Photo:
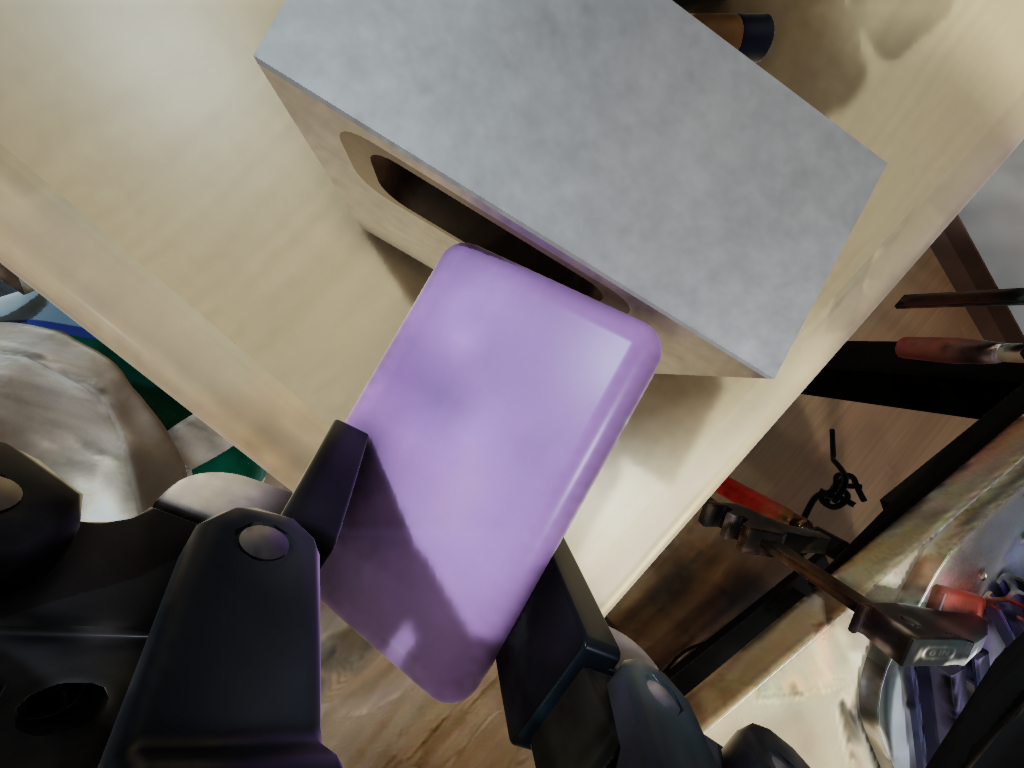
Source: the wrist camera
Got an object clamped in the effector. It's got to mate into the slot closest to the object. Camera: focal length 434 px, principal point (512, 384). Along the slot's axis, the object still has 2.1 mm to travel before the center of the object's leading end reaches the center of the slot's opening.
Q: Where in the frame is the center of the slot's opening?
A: (488, 240)
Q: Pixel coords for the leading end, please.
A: (559, 290)
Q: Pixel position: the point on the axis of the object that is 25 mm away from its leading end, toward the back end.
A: (500, 394)
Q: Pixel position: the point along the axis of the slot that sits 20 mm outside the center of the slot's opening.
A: (442, 323)
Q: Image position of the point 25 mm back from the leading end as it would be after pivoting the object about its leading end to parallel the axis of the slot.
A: (502, 395)
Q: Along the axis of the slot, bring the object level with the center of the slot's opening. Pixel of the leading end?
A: (564, 281)
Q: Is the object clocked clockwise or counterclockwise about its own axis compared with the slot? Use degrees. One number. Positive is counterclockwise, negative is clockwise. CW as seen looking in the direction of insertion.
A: 26
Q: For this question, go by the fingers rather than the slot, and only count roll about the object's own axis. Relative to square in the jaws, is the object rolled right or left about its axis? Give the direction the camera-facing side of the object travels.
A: Left
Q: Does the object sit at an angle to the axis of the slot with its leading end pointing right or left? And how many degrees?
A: 1° right
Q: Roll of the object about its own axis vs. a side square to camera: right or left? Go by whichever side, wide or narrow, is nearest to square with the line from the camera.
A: Left
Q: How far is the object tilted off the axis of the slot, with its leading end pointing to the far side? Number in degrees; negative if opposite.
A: 0
